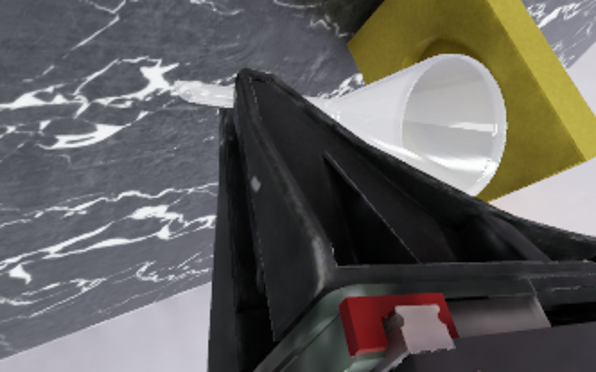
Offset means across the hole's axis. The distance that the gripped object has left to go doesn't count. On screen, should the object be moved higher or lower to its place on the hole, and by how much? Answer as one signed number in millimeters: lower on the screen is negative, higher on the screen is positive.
+8.9 mm
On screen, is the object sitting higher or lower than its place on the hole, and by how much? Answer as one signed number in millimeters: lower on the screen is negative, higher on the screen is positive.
-8.9 mm
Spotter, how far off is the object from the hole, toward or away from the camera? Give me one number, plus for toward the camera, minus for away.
+7.9 mm
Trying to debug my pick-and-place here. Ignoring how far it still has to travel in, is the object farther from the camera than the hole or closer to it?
Closer
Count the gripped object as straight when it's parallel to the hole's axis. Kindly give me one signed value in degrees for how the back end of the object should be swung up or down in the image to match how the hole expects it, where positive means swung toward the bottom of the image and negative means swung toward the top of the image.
+19°
